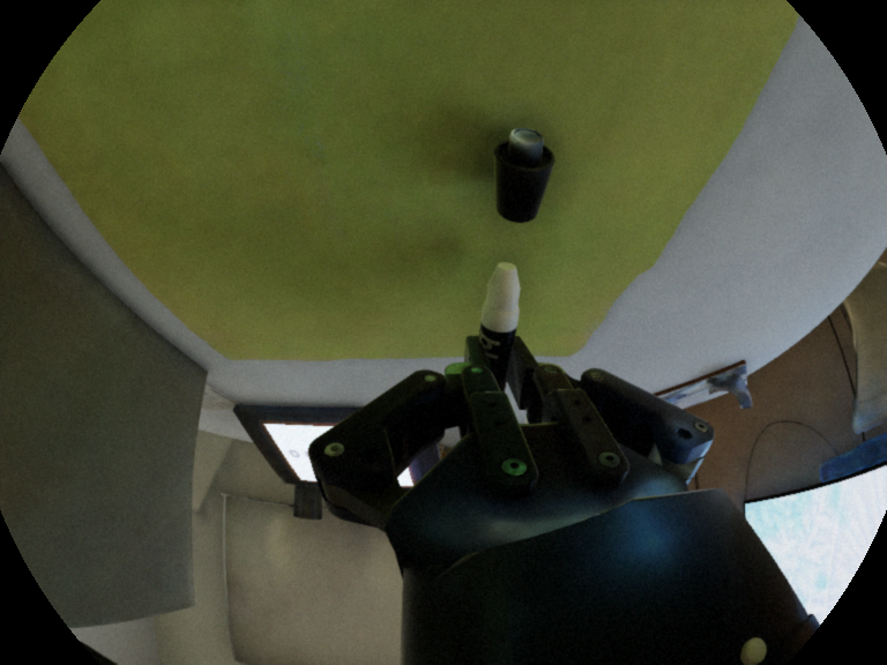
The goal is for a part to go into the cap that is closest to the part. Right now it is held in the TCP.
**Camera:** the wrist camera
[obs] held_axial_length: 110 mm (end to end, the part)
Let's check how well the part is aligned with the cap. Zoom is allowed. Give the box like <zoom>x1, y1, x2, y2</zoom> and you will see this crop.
<zoom>400, 140, 650, 390</zoom>
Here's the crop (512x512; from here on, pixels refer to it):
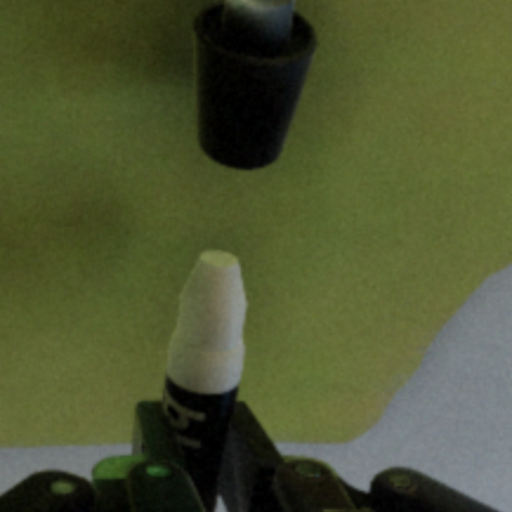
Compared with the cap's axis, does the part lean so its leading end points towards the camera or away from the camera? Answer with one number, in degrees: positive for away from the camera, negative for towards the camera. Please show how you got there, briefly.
Leading end at (219, 258)
50 mm back along its center line: (192, 443)
If it were straight, that would be at (197, 373)
The difference has a component of 80.2 px towards the camera
At about 3.46 px/mm, that's 80.2 / 3.46 = 23.2 mm
Its rear end leans asin(23.2 / 50) = 28° that way, so its leading end points away from the camera
Answer: +28
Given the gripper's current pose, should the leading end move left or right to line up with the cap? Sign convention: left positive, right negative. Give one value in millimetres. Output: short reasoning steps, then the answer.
Leading end at (219, 258), cap at (239, 139)
Gap along the axis ≈ 31.1 mm
Pushed straight in, it lands at (237, 147)
Its miss has a component of 1.2 px left
Scale that way ≈ 5.78 px/mm
Offset = 1.2 / 5.78 = 0.2 mm
Answer: -0.2
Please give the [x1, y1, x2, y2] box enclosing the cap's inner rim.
[198, 113, 281, 168]
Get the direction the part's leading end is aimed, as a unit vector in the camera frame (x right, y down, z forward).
[0.03, -0.81, -0.59]
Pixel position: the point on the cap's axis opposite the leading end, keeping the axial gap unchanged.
(221, 250)
